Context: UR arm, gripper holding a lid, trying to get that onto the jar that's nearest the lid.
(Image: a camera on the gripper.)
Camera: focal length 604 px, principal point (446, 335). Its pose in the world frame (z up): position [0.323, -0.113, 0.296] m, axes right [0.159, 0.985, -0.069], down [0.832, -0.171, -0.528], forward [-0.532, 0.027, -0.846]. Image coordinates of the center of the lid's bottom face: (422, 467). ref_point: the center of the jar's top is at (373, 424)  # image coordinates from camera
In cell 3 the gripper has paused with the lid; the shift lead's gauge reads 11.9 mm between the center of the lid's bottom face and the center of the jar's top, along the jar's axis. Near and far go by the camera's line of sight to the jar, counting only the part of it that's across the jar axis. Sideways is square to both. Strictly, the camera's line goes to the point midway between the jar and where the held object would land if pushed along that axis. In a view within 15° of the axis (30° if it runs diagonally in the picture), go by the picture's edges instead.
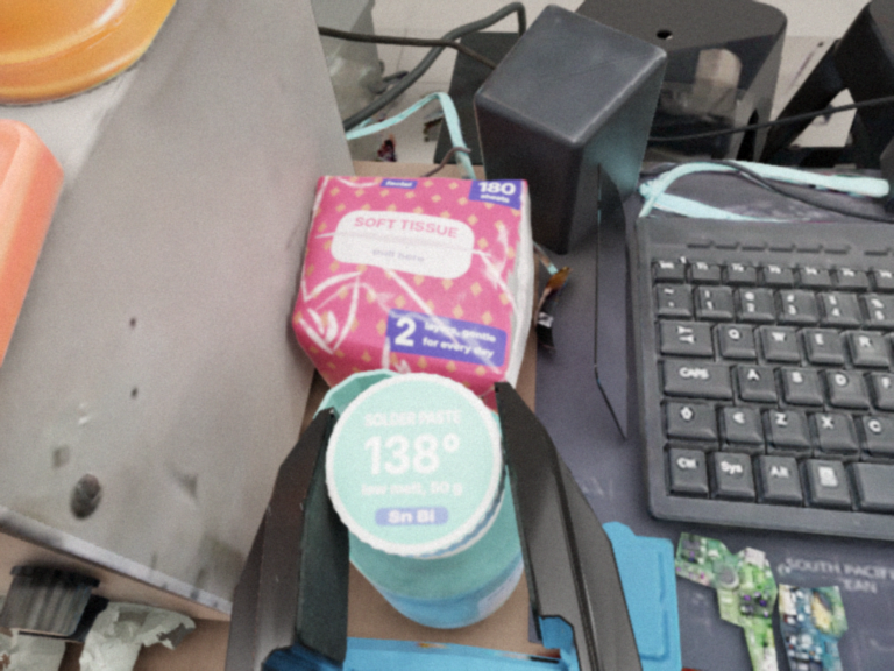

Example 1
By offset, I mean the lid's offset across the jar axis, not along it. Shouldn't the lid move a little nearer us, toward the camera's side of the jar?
No
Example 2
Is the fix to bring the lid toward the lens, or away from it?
Away from the lens, 20.3 mm.
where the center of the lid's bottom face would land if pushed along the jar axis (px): (427, 484)
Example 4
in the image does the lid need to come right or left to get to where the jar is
left
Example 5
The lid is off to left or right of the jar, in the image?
Right
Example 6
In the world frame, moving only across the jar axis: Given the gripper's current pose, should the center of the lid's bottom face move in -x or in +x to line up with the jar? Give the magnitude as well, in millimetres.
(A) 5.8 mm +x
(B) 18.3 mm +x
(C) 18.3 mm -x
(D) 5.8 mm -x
C
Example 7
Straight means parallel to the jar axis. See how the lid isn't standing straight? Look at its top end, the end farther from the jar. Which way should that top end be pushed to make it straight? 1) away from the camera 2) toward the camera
1
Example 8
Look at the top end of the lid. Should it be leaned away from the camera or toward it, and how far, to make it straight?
Away from the camera, 9 degrees
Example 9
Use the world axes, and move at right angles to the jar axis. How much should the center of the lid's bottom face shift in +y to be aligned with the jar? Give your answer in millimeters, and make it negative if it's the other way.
-11.3
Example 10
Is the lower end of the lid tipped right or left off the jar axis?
right
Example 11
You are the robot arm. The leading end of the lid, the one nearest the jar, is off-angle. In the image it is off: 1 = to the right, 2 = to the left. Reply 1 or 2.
1
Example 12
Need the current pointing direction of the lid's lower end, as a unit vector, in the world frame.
[-0.18, 0.10, -0.98]
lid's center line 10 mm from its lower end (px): (414, 460)
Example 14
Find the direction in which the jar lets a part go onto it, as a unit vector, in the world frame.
[0.00, 0.00, -1.00]
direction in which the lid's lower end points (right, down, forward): [0.13, 0.35, 0.93]
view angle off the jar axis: 26°
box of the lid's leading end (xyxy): [340, 386, 506, 557]
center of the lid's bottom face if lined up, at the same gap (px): (365, 403)
